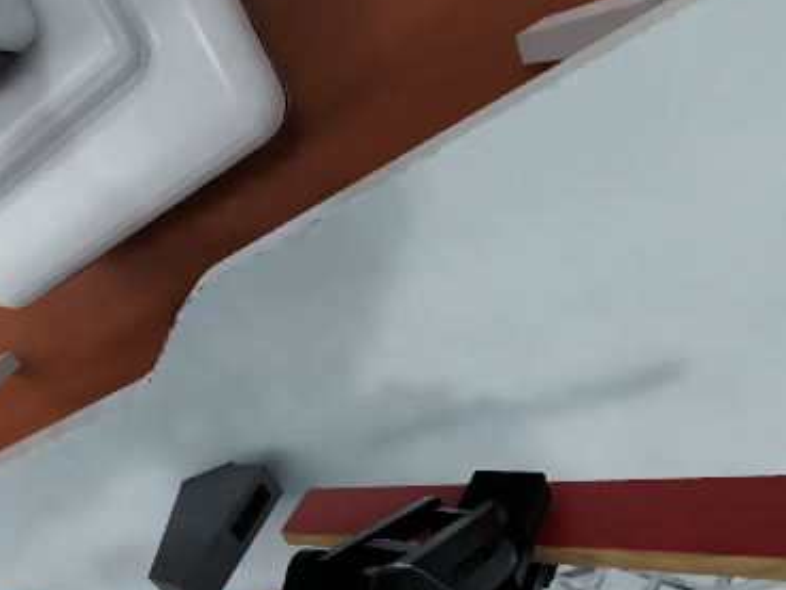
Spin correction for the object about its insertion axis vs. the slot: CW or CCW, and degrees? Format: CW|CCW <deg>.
CCW 6.3
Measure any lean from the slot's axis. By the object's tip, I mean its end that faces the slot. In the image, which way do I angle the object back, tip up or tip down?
Tip up
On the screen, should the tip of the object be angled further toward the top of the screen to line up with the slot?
Yes
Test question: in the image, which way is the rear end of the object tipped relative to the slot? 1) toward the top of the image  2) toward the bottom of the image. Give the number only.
1
